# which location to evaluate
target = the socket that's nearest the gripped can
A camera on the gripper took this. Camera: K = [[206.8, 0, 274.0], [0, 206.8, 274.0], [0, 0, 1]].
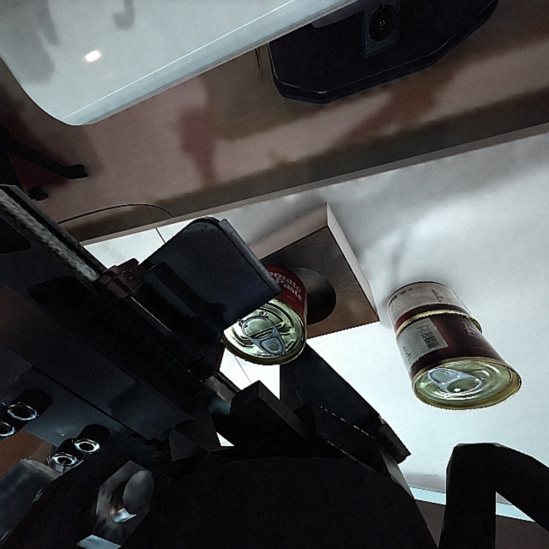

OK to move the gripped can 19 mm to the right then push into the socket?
No. Tilt the gripped can's back end 6° further from the camera, pivoting on its leading end. Then make that move, and slide it straight in.
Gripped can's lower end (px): (270,295)
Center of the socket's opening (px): (296,299)
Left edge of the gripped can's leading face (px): (236,287)
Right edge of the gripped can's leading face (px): (306,303)
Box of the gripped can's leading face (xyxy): [236, 263, 307, 322]
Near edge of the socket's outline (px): (305,268)
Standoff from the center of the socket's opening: 4 mm
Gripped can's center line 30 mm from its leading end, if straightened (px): (260,327)
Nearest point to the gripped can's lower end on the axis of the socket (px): (295,302)
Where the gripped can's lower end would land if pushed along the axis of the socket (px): (272,291)
